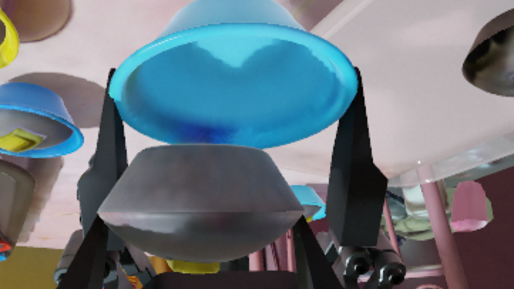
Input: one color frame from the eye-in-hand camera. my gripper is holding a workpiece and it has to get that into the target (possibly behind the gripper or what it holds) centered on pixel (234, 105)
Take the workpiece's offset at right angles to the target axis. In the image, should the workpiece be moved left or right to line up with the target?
Right
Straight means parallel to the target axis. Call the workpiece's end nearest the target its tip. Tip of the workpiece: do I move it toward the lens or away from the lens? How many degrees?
Away from the lens, 16°
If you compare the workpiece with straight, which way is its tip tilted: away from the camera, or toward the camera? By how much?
Toward the camera, 16 degrees
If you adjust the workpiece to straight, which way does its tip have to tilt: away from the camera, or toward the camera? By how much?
Away from the camera, 16 degrees
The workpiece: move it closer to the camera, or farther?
Closer
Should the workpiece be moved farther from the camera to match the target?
No
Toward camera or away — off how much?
7 mm away from the camera.
